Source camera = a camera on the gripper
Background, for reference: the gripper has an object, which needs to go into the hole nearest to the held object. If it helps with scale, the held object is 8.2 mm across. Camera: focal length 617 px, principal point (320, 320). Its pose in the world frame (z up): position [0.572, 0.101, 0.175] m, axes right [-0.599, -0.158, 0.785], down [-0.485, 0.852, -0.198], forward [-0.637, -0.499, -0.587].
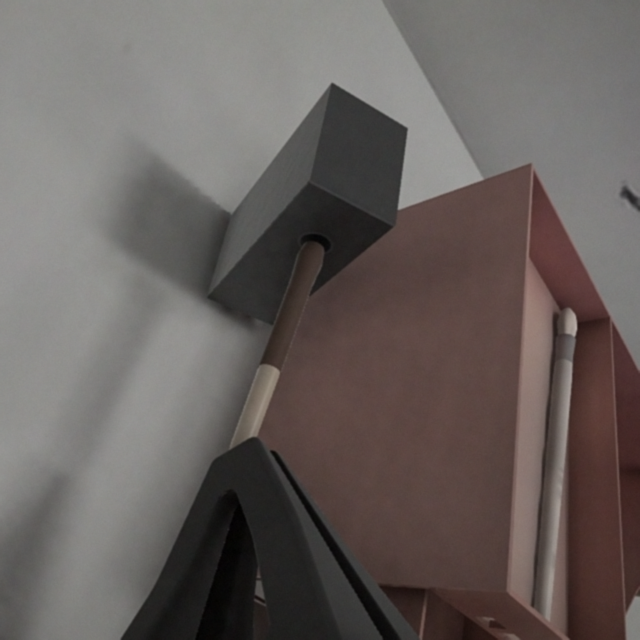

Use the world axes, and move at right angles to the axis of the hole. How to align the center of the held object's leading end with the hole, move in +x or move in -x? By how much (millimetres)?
-x, 2.4 mm
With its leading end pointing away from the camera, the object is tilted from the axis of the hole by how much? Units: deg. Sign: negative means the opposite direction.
2
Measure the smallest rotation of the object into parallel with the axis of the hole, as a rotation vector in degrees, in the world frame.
[3, 0, 6]
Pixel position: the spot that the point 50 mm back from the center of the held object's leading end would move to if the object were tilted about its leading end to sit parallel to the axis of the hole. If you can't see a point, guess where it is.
(284, 392)
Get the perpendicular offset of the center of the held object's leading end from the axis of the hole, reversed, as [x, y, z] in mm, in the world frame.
[-2.4, 0.0, -2.1]
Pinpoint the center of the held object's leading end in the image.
(314, 248)
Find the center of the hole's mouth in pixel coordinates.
(315, 243)
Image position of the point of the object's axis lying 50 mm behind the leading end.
(264, 384)
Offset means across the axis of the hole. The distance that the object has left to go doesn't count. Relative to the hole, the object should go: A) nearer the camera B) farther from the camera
B
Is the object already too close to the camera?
Yes
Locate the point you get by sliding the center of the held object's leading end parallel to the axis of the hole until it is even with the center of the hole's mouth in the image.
(316, 237)
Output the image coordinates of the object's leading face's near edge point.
(315, 241)
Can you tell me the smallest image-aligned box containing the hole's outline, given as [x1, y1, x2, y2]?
[300, 233, 330, 253]
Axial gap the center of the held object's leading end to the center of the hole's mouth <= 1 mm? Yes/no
no
